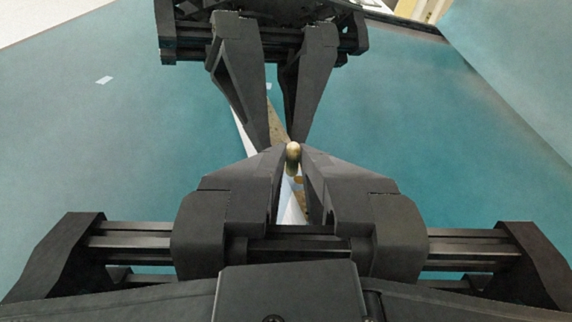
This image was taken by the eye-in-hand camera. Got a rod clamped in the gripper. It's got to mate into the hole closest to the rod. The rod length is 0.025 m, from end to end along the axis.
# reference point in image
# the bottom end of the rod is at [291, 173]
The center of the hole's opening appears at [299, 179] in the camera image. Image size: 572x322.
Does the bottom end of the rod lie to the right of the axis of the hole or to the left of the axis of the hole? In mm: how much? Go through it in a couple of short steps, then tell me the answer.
Lower end at [291, 173], hole at [299, 179]
Gap along the axis ≈ 6.8 mm
Pushed straight in, it lands at [289, 180]
Its miss has a component of 9.1 px to the left
Scale that way ≈ 1.54 px/mm
Offset = 9.1 / 1.54 = 5.9 mm
=> Left, 5.9 mm
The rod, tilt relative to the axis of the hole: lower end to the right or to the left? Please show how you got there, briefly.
Lower end at [291, 173]
20 mm back along its center line: [293, 151]
If it were straight, that would be at [298, 148]
The difference has a component of 4.3 px to the left
At about 1.72 px/mm, that's 4.3 / 1.72 = 2.5 mm
Its rear end leans asin(2.5 / 20) = 7° that way, so its lower end points to the right
=> Right
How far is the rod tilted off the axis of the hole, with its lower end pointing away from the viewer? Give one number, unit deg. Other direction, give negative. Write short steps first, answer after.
If it were straight, the rod would be seen about 47° from end-on
It's seen about 38° from end-on
Its rear end leans 47 - 38 = 9° toward the viewer, so its lower end points away from the viewer
=> 9
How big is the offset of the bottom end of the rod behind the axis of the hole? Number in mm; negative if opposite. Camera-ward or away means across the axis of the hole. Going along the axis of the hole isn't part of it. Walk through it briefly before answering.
Lower end at [291, 173], hole at [299, 179]
Gap along the axis ≈ 6.8 mm
Pushed straight in, it lands at [289, 180]
Its miss has a component of 3.5 px toward the viewer
Scale that way ≈ 1.07 px/mm
Offset = 3.5 / 1.07 = 3.3 mm
=> -3.3
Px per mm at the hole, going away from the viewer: 1.1
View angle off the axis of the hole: 47°
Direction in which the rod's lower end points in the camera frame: [-0.03, 0.65, 0.76]
